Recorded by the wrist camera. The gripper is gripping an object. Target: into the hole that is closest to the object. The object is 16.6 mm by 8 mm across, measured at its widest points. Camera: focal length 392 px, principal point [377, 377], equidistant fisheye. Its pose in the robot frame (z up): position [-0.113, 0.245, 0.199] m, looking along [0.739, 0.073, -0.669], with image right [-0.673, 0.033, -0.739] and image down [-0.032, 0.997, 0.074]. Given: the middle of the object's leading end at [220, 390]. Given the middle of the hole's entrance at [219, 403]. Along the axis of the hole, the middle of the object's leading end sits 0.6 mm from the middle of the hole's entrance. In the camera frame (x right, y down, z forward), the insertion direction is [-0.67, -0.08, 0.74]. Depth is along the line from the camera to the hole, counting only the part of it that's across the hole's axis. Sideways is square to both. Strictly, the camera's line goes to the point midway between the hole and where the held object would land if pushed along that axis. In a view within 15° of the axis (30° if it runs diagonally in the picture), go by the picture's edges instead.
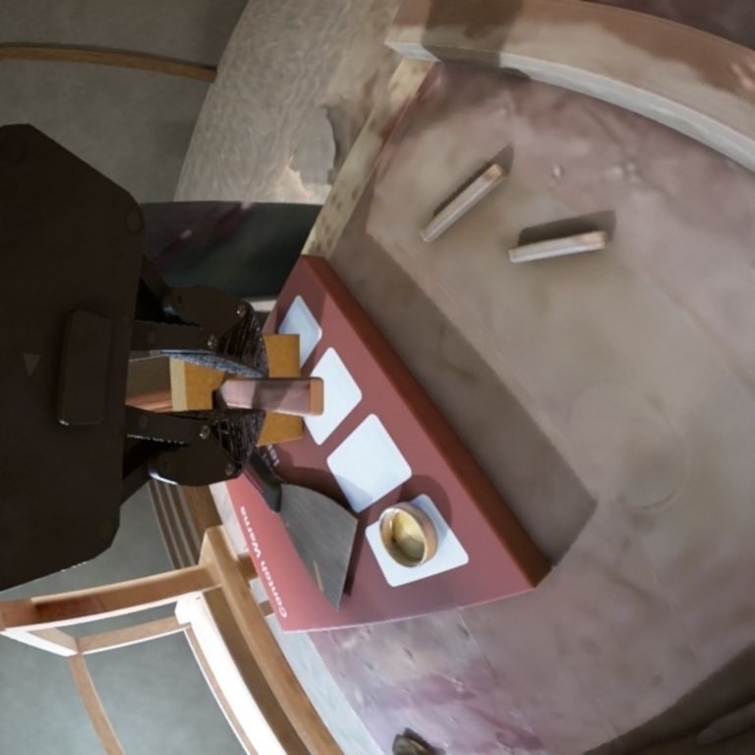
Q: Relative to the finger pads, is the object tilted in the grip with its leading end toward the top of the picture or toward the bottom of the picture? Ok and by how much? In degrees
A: 0 degrees

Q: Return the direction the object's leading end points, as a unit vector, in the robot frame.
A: [1.00, 0.04, 0.00]

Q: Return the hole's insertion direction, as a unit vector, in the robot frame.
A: [1.00, -0.04, 0.00]

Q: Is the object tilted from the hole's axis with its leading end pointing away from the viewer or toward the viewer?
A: away

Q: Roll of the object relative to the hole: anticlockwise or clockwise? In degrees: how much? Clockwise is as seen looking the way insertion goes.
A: 5 degrees clockwise

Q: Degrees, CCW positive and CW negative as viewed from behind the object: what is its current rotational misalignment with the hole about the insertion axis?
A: -5°

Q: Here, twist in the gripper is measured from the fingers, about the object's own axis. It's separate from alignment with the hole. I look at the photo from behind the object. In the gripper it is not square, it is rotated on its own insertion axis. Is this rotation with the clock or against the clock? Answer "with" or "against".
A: against

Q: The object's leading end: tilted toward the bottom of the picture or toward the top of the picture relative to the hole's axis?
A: down

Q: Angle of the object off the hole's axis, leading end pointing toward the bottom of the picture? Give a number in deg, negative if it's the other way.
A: 4
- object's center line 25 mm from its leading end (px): [233, 391]
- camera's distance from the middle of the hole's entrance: 27.1 cm
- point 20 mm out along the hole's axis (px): [230, 408]
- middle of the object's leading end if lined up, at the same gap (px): [220, 404]
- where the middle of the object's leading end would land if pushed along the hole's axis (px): [220, 390]
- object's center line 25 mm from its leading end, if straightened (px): [234, 395]
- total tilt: 5 degrees
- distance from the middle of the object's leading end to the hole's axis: 8.9 mm
